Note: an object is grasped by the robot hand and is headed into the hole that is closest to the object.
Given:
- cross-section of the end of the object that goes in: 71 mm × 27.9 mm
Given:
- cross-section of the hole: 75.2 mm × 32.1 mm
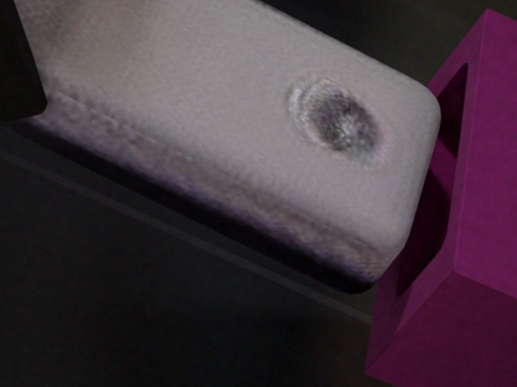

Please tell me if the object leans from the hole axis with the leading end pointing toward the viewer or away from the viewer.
toward
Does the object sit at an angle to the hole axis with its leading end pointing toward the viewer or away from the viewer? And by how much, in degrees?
5° toward
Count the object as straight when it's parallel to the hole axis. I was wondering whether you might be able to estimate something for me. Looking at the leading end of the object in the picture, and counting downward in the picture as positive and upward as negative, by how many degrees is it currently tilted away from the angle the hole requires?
+3°
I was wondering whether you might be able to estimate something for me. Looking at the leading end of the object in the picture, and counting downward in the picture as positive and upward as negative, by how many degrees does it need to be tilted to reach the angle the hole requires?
-3°
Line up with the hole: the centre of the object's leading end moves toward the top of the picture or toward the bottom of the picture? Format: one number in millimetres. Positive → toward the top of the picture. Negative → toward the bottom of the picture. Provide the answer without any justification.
9.1
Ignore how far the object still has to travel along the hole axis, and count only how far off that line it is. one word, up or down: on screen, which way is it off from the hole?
down
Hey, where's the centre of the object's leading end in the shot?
(410, 200)
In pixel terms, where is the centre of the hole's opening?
(433, 176)
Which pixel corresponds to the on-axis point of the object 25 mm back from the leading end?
(335, 162)
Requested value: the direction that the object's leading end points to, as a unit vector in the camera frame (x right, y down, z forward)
[0.89, 0.44, 0.14]
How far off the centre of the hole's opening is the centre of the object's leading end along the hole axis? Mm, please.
3.5 mm
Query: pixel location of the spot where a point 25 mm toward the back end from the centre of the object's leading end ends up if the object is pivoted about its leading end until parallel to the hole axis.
(334, 168)
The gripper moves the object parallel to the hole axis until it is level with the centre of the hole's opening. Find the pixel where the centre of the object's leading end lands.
(421, 205)
